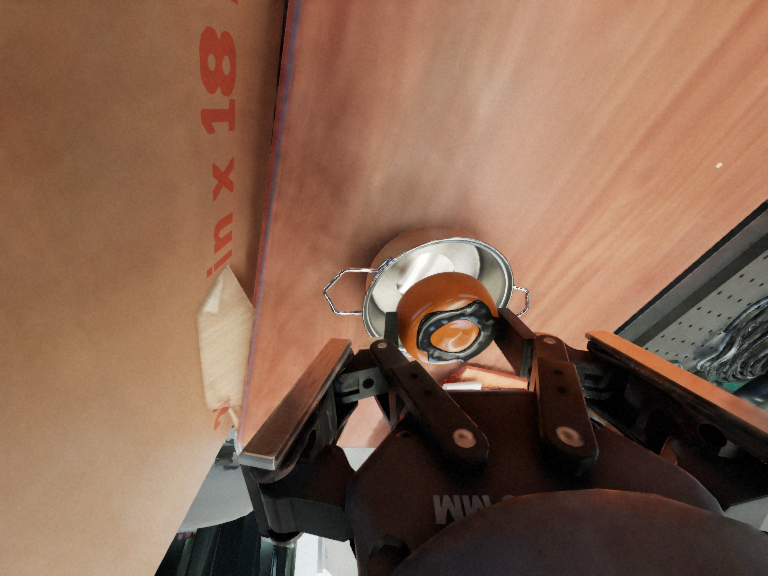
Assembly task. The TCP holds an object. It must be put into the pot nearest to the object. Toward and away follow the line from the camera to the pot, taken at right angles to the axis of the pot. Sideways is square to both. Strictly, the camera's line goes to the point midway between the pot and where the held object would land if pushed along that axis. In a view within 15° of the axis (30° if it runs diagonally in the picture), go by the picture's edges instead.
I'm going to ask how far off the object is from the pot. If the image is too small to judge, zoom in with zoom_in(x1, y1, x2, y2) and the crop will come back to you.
zoom_in(270, 150, 560, 440)
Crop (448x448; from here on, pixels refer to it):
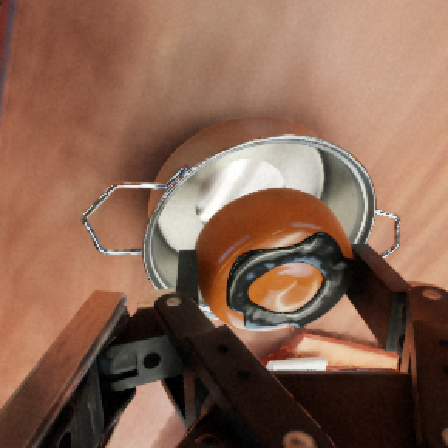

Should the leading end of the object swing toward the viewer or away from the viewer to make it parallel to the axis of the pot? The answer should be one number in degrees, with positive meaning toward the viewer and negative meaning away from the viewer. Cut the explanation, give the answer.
0.5
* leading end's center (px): (261, 243)
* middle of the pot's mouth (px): (260, 243)
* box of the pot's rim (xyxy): [145, 139, 371, 317]
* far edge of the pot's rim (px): (290, 306)
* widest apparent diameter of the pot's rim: 237 px
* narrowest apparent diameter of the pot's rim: 165 px
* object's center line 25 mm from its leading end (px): (282, 287)
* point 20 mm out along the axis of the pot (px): (276, 278)
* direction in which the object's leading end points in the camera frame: [-0.15, -0.60, 0.79]
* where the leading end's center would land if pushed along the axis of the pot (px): (261, 242)
